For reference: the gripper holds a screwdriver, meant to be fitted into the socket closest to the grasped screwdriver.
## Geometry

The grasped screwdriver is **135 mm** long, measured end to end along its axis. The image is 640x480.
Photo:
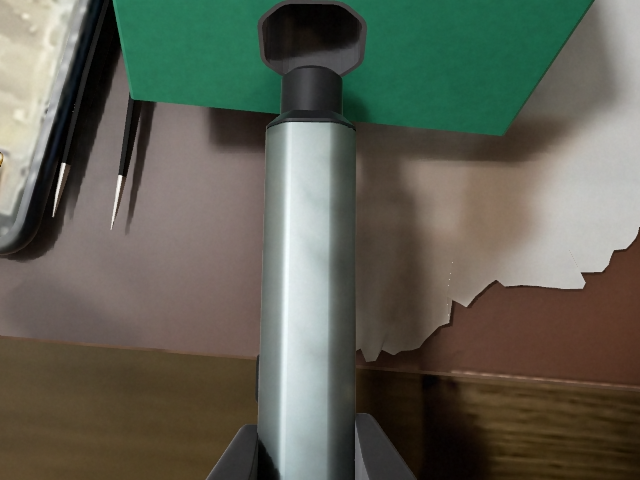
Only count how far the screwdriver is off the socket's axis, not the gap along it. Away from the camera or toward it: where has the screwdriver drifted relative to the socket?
Away from it
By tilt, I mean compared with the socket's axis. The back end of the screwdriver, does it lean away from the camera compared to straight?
Yes
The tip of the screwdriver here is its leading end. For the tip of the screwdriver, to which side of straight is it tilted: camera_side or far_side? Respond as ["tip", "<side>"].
["tip", "camera_side"]
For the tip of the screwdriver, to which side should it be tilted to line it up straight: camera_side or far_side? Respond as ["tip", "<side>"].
["tip", "far_side"]
